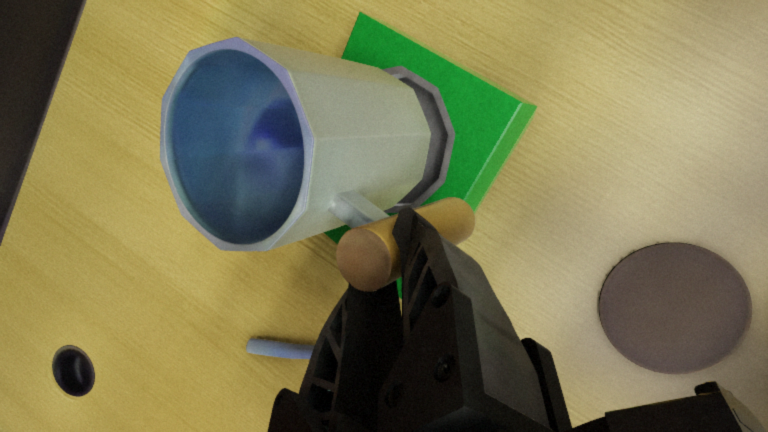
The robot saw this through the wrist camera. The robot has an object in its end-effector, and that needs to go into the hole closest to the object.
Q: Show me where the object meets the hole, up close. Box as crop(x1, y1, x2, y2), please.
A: crop(170, 0, 600, 430)
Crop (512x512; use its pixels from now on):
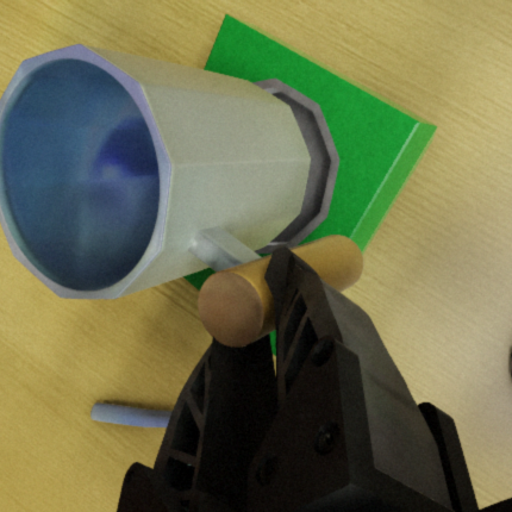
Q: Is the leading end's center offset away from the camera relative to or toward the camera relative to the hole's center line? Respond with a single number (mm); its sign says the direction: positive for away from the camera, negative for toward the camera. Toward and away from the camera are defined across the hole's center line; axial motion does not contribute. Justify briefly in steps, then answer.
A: Leading end at (234, 168), hole at (258, 169)
Gap along the axis ≈ 39.5 mm
Pushed straight in, it lands at (276, 168)
Its miss has a component of 17.4 px toward the camera
Scale that way ≈ 1.56 px/mm
Offset = 17.4 / 1.56 = 11.2 mm
Answer: -11.2
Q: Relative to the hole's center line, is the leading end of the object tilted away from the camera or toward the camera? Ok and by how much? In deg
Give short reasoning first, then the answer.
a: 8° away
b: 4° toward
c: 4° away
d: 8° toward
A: If it were straight, the object would be seen about 35° from end-on
It's seen about 31° from end-on
Its tail end leans 35 - 31 = 4° toward the camera, so its leading end points away from the camera
Answer: c
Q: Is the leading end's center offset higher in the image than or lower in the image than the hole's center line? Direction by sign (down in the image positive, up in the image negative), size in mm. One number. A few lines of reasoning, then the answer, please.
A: Leading end at (234, 168), hole at (258, 169)
Gap along the axis ≈ 39.5 mm
Pushed straight in, it lands at (276, 168)
Its miss has a component of 1.4 px up in the image
Scale that way ≈ 1.85 px/mm
Offset = 1.4 / 1.85 = 0.8 mm
Answer: -0.8
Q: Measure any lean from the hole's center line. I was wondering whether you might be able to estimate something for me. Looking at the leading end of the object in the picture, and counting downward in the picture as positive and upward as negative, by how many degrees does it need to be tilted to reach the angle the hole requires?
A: +2°
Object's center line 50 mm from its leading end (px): (170, 172)
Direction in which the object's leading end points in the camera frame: [0.49, -0.17, 0.86]
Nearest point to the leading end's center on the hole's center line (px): (215, 169)
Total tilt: 4°
